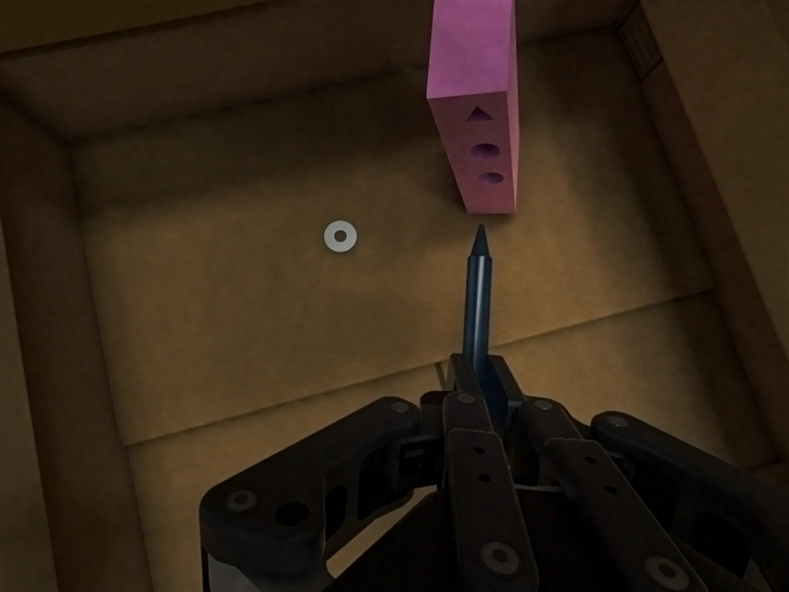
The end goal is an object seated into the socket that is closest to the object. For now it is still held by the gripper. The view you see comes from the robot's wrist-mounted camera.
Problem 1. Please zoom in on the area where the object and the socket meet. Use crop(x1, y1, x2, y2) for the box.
crop(370, 140, 600, 370)
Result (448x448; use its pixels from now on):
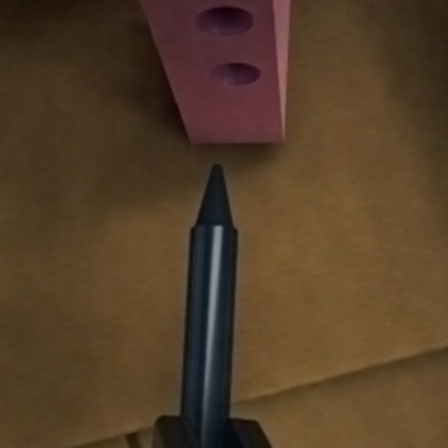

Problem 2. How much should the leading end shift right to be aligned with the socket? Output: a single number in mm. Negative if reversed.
-0.2

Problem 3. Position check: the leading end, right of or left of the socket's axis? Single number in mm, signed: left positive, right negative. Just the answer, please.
-0.2

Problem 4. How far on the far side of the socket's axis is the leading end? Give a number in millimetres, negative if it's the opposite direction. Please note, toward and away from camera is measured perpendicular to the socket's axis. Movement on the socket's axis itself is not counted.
4.4

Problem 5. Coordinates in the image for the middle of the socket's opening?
(224, 21)

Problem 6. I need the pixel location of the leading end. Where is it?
(217, 164)

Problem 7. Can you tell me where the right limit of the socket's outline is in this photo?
(255, 21)

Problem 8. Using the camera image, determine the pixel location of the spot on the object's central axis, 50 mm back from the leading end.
(205, 403)

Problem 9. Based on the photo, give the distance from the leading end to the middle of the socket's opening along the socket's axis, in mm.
29.9 mm

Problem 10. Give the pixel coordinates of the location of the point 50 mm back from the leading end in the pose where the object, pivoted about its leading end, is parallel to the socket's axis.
(203, 402)

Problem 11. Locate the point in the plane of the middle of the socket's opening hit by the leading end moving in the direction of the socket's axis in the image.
(225, 31)
